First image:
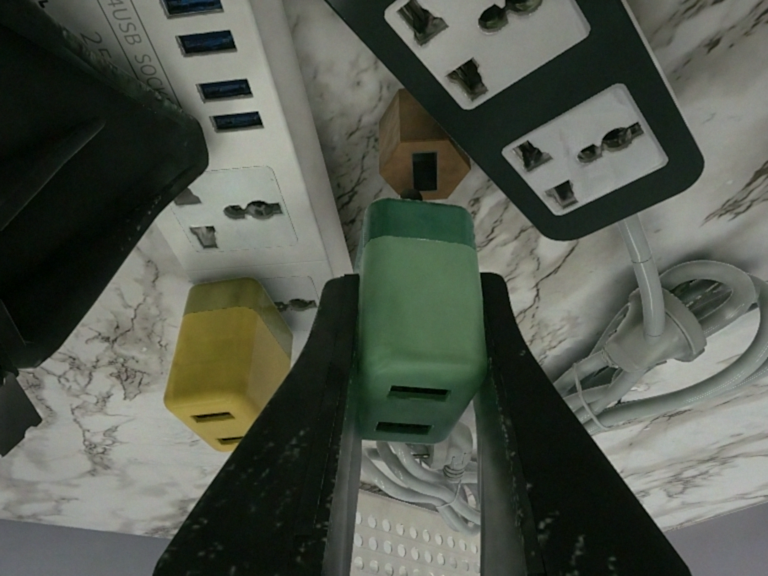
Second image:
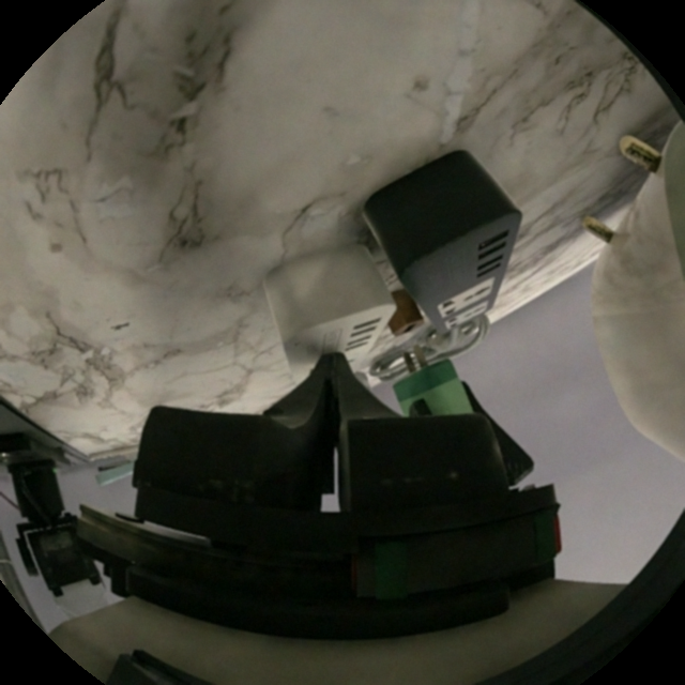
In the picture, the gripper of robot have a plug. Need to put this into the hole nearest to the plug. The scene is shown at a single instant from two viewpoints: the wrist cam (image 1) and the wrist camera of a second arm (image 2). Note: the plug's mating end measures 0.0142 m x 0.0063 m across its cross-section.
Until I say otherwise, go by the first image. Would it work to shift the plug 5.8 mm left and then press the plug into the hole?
No. That move goes the wrong way. Roll the plug 13 degrees counterclockwise, as seen from its back end. Move the plug 5.8 mm right. Then guide it straight in.
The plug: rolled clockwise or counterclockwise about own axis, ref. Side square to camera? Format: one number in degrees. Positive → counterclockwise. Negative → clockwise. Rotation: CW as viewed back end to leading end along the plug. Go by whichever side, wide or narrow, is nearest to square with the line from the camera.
-12
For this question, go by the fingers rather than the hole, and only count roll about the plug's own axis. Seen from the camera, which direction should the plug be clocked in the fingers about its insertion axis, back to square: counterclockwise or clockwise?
counterclockwise
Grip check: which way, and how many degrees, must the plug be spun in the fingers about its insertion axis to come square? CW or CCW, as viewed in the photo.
CCW 11°
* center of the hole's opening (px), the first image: [425, 172]
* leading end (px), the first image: [406, 206]
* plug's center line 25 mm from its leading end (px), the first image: [407, 277]
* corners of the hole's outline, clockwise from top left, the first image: [412, 153], [437, 152], [436, 190], [413, 191]
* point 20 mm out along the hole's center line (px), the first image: [428, 223]
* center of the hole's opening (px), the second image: [409, 328]
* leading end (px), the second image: [409, 348]
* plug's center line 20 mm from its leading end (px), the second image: [421, 376]
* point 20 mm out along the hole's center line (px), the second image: [421, 355]
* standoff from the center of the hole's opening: 13.0 mm
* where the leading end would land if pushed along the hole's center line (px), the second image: [401, 331]
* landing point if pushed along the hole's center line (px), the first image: [405, 174]
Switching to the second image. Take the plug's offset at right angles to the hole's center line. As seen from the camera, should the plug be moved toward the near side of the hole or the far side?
far
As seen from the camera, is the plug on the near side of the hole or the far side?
near
